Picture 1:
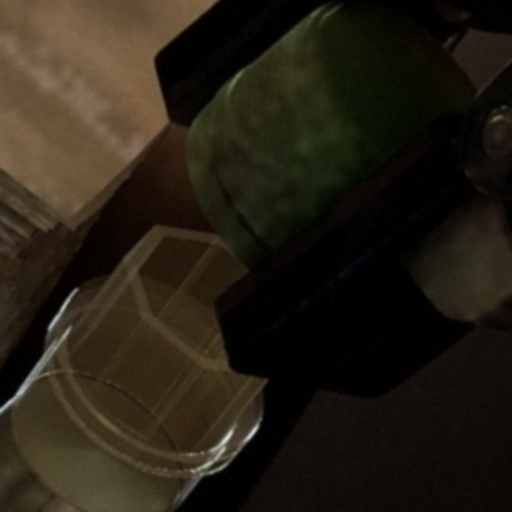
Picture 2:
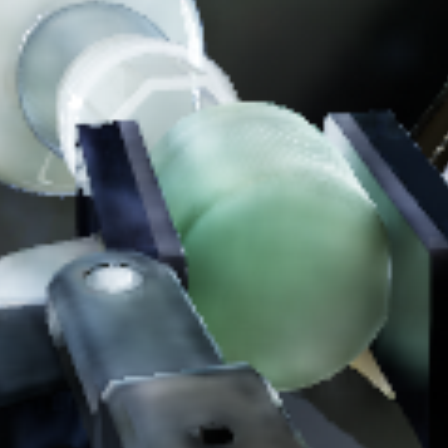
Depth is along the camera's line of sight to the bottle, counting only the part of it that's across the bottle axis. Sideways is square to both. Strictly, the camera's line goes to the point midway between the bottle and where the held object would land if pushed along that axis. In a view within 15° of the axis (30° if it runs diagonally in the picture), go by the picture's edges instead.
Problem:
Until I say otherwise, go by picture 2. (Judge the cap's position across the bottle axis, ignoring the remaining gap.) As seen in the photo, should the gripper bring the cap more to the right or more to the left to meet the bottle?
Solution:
It should bring it more to the left.

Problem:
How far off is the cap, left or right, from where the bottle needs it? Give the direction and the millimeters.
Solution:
3.5 mm right

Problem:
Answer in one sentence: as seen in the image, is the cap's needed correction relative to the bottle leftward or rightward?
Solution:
Its needed correction is leftward.

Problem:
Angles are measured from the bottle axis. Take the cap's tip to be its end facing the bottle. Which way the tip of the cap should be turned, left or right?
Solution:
It should be turned to the left.

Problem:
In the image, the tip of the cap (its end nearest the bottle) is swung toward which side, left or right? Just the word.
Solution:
right

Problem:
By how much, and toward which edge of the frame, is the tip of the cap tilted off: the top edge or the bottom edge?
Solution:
8° toward the top edge

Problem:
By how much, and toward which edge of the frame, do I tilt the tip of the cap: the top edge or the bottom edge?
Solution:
8° toward the bottom edge

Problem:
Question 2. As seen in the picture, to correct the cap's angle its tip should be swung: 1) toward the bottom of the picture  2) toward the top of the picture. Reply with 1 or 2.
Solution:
1

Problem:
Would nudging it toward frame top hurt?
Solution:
No

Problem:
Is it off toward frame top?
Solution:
No

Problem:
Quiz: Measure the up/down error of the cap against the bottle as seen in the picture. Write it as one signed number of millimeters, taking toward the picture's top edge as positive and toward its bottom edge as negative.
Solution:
-2.6 mm
